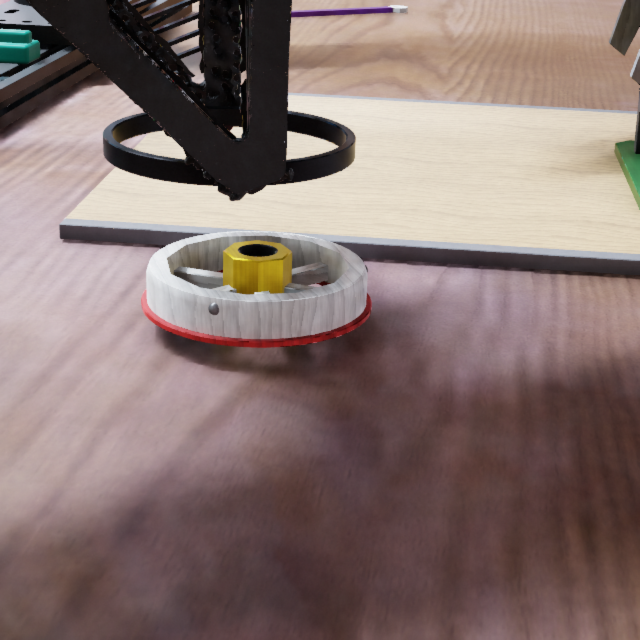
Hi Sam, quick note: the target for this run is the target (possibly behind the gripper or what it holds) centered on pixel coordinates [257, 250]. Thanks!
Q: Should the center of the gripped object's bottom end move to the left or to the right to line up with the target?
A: Right

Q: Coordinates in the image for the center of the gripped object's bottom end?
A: [230, 153]

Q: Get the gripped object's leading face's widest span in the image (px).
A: 250

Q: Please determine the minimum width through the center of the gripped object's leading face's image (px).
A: 62

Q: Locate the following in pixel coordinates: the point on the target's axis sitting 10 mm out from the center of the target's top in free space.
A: [257, 218]

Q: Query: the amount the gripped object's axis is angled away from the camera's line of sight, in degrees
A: 76

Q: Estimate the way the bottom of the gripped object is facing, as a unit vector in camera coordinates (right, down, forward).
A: [-0.03, 0.93, 0.36]

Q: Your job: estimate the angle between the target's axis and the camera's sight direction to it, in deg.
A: 72

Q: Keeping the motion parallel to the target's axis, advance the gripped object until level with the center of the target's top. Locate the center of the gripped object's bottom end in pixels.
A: [229, 251]
